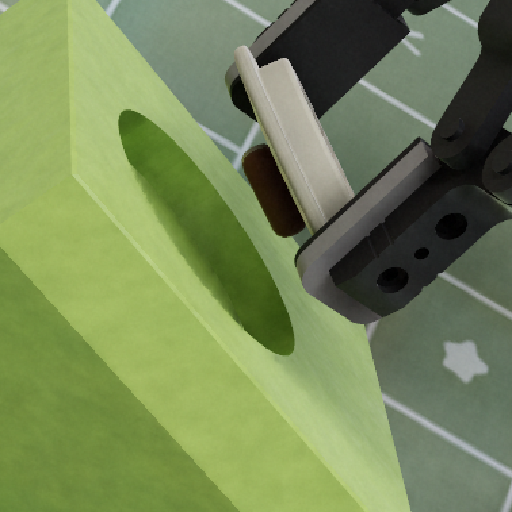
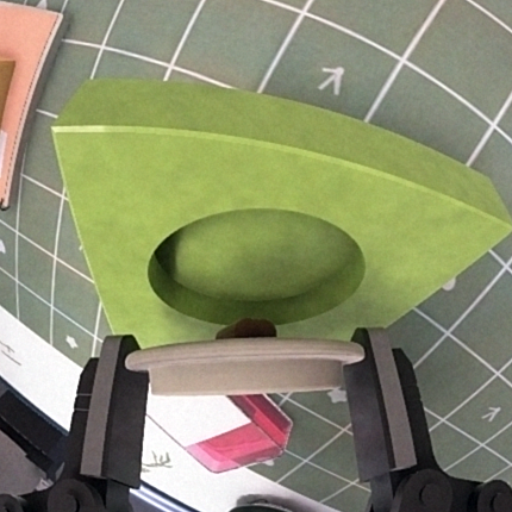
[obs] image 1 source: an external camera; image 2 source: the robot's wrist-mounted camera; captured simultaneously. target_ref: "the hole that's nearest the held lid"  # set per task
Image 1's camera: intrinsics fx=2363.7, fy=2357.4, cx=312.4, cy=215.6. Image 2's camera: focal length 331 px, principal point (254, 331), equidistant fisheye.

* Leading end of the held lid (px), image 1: (257, 198)
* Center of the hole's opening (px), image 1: (208, 231)
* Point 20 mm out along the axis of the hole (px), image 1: (284, 179)
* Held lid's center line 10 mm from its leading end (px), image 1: (300, 178)
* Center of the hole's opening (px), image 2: (257, 283)
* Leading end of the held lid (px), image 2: (243, 323)
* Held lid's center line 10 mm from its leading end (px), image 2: (245, 361)
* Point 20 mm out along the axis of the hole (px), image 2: (259, 349)
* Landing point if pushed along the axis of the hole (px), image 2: (242, 278)
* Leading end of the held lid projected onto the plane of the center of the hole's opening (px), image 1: (204, 235)
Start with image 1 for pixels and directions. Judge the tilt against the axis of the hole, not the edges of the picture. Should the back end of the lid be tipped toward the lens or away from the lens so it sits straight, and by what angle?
Toward the lens, 8°
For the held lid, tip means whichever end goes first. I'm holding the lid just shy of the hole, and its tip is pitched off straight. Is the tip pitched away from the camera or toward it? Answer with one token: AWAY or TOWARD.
TOWARD
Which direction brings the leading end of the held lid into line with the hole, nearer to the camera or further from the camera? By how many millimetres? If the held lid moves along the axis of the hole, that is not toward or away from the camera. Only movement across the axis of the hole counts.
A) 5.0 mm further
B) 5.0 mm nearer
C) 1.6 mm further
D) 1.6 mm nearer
A
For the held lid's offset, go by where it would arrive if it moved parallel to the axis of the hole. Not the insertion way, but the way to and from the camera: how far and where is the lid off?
5.0 mm too close to the camera
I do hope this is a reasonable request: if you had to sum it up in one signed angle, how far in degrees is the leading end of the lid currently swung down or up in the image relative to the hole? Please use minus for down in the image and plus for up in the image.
+9°
